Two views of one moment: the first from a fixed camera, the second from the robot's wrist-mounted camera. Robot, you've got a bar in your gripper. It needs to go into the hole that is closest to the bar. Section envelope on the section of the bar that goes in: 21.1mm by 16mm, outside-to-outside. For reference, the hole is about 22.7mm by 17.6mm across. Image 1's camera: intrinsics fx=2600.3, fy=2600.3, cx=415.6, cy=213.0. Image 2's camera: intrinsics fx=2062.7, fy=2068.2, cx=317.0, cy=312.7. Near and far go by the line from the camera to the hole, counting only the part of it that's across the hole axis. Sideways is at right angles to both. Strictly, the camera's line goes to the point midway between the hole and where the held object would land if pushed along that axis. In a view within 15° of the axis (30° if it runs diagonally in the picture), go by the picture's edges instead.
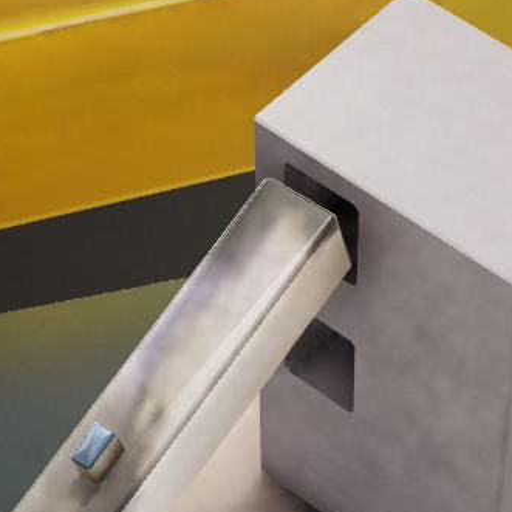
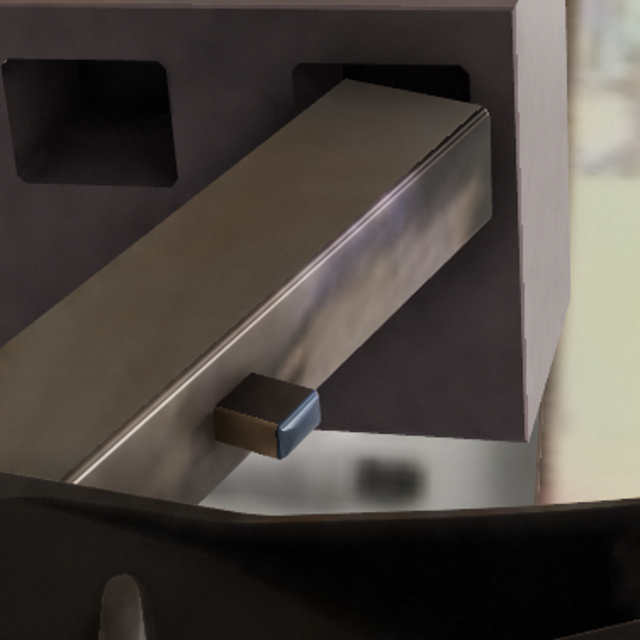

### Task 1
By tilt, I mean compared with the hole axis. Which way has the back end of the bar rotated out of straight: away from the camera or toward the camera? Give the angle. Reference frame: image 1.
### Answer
Away from the camera, 14°

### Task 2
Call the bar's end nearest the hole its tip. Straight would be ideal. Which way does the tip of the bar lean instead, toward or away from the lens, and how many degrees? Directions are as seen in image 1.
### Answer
Toward the lens, 14°

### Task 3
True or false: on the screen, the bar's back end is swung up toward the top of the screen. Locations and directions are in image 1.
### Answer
False

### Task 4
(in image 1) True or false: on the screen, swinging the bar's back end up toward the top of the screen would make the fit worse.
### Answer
False

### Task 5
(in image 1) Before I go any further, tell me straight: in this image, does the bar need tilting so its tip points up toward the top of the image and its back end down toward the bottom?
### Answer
No

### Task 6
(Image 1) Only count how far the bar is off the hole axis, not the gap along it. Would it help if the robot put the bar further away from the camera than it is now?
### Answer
Yes

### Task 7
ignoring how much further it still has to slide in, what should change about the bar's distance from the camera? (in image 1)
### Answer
make it farther

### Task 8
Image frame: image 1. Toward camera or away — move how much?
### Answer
5 mm away from the camera.

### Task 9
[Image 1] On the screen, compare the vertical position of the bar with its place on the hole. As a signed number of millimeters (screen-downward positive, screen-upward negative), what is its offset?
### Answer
-2 mm

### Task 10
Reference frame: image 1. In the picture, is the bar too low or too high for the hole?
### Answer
It's too high in the picture.
